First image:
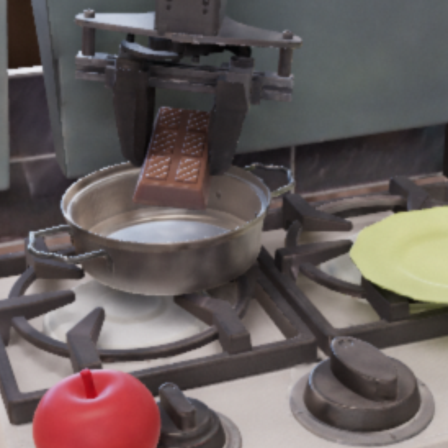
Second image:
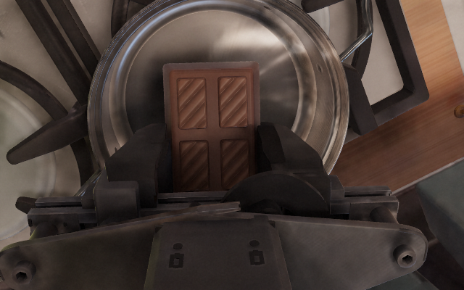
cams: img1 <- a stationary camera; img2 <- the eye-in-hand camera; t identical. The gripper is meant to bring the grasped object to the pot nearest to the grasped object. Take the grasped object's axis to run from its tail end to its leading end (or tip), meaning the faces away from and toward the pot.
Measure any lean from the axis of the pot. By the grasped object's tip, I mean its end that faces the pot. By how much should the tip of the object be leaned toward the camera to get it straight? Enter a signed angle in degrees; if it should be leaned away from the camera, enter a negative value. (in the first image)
13°
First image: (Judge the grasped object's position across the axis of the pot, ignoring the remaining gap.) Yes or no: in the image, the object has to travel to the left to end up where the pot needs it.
Yes
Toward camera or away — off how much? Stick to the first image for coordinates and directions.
9.4 mm away from the camera.
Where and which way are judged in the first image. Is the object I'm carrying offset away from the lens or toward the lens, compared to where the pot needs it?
It's offset away from the lens.
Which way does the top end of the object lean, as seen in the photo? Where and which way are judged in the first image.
Right
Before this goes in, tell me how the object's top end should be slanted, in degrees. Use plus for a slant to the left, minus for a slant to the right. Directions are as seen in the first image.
+3°
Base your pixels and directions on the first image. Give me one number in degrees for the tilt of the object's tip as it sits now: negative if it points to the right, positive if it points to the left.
+3°
